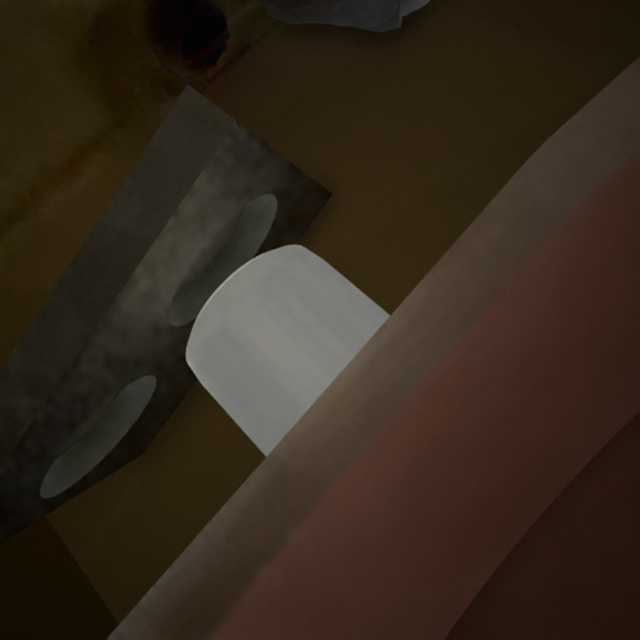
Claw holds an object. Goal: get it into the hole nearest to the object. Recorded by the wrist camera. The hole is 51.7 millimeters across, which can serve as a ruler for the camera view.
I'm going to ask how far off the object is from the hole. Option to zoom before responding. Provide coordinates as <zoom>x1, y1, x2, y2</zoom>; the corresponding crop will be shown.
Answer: <zoom>30, 70, 410, 450</zoom>
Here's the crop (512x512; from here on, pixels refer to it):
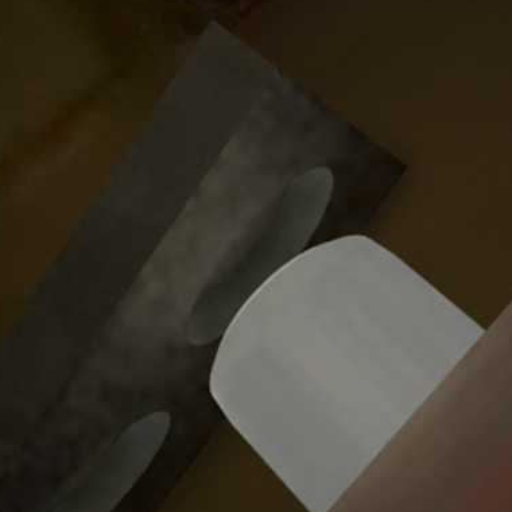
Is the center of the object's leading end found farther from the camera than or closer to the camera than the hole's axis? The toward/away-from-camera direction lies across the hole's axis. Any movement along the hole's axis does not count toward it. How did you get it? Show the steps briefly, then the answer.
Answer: Leading end at (289, 314), hole at (263, 258)
Gap along the axis ≈ 15.3 mm
Pushed straight in, it lands at (236, 271)
Its miss has a component of 12.9 px closer to the camera
Scale that way ≈ 1.24 px/mm
Offset = 12.9 / 1.24 = 10.4 mm
=> closer
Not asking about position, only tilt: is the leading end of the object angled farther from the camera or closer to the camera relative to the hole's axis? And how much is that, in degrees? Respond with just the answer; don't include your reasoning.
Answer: 12° farther
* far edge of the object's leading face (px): (317, 336)
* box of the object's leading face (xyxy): [208, 234, 361, 388]
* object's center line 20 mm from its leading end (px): (351, 374)
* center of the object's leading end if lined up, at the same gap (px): (313, 298)
